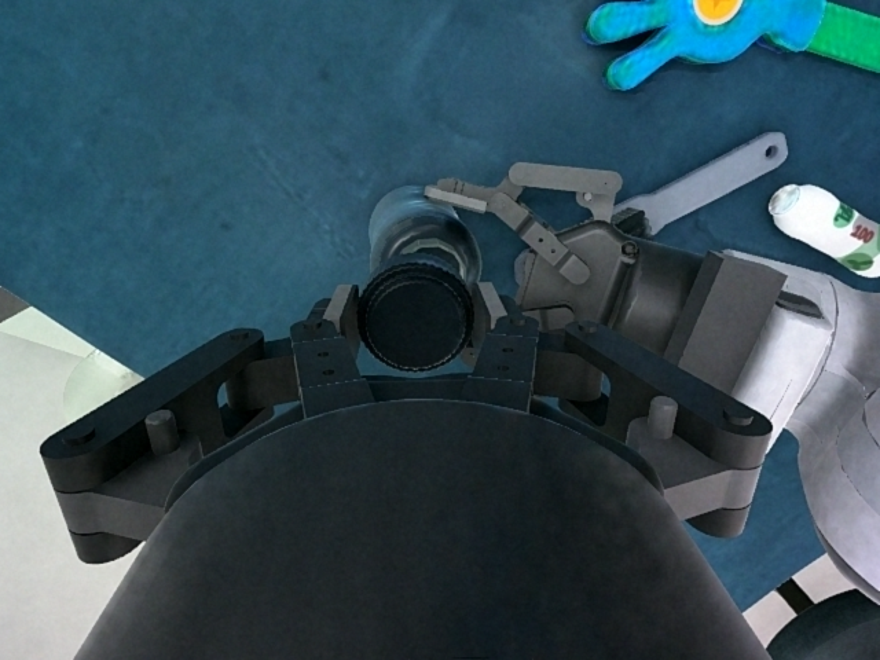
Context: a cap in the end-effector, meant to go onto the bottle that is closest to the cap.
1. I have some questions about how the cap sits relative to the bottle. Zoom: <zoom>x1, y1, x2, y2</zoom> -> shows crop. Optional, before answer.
<zoom>240, 140, 500, 400</zoom>
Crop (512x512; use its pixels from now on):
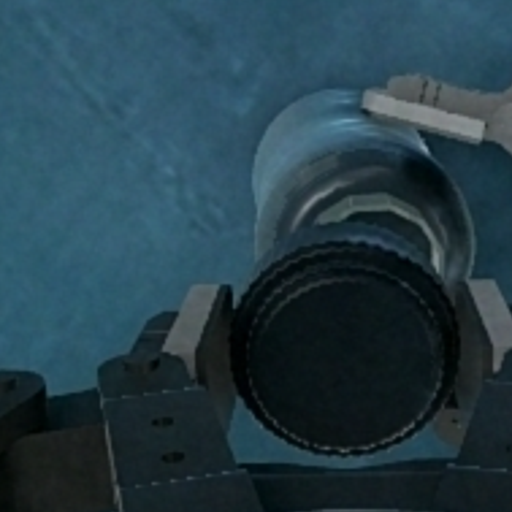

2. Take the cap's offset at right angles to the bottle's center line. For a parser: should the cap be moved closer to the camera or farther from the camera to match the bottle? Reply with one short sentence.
It should be moved farther from the camera.

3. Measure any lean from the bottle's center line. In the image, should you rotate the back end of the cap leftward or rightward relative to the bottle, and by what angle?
Rightward, 4°

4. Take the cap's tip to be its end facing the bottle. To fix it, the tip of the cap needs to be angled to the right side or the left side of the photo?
It needs to be angled to the left side.
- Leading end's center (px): (344, 326)
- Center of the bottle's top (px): (373, 275)
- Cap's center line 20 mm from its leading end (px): (344, 366)
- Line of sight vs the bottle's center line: 18°
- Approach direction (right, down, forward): [-0.11, -0.38, 0.92]
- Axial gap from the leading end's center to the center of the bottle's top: 57 mm
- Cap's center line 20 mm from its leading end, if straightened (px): (351, 365)
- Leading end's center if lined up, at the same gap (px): (400, 360)
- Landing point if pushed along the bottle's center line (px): (329, 247)
